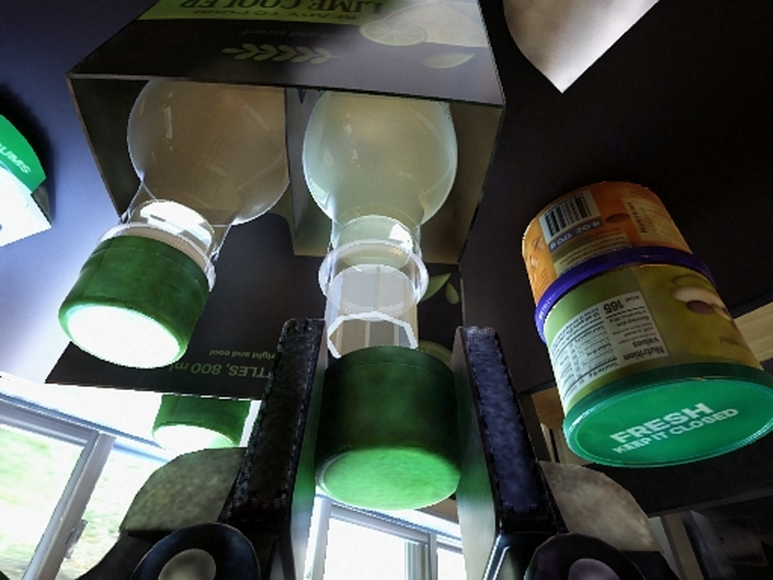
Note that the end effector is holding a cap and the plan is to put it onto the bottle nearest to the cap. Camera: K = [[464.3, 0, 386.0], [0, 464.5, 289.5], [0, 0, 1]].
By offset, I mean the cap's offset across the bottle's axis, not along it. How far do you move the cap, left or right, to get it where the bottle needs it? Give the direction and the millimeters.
4.1 mm left
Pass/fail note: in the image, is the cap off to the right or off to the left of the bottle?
Off to the right
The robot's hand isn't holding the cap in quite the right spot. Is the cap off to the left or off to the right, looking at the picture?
It's off to the right.
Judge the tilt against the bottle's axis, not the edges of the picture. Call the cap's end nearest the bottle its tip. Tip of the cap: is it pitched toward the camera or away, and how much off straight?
Away, 6°
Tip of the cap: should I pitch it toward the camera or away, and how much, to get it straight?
Toward, 6°
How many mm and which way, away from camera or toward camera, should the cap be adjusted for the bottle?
4.9 mm away from the camera.
